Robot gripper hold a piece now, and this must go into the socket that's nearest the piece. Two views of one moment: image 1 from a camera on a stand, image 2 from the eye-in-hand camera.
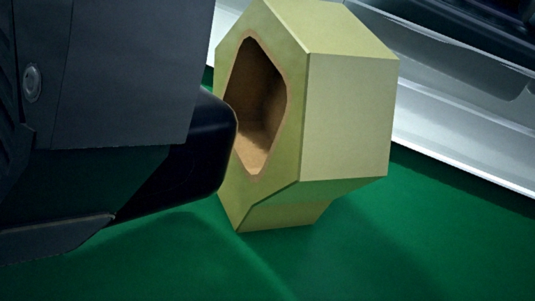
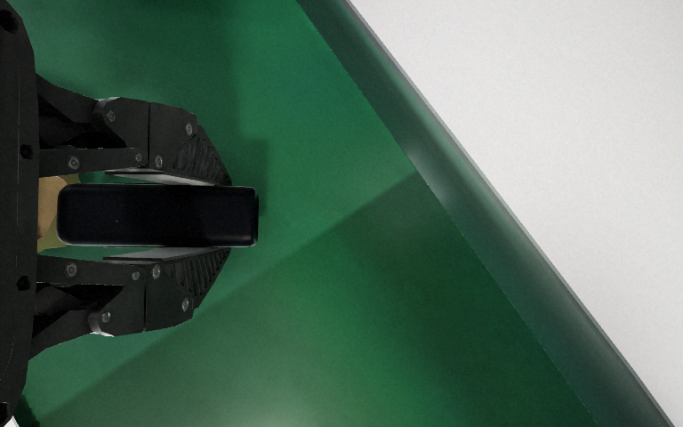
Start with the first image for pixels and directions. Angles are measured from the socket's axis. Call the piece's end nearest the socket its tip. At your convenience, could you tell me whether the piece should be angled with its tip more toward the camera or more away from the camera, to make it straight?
Toward
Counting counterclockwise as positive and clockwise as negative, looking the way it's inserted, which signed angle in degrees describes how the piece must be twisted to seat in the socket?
-9°
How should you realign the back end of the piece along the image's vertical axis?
Tilt it up
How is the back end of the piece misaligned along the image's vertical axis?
Tilted down
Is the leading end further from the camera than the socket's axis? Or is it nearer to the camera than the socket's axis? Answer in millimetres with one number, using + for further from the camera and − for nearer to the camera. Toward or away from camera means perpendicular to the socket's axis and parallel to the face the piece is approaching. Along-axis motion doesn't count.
4
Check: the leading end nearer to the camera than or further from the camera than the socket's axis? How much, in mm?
further, 4 mm
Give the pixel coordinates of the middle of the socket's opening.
(250, 105)
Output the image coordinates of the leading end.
(205, 133)
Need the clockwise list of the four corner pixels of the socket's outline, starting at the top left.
(245, 26), (293, 91), (255, 185), (217, 116)
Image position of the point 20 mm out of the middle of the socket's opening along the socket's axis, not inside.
(190, 104)
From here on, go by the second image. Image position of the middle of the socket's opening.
(33, 205)
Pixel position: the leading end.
(73, 214)
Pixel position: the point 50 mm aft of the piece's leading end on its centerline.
(171, 216)
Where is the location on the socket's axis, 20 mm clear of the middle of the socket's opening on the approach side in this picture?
(73, 218)
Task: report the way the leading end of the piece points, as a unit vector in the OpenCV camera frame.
[-1.00, -0.02, -0.06]
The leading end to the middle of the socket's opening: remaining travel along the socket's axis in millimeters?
14 mm
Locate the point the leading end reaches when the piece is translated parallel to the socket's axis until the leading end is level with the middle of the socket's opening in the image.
(48, 206)
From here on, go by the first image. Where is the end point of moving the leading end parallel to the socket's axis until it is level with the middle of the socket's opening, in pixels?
(244, 132)
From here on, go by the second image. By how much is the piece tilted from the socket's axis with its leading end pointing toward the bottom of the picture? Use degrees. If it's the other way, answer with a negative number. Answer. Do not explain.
17
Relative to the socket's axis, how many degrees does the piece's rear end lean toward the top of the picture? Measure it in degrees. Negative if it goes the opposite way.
17
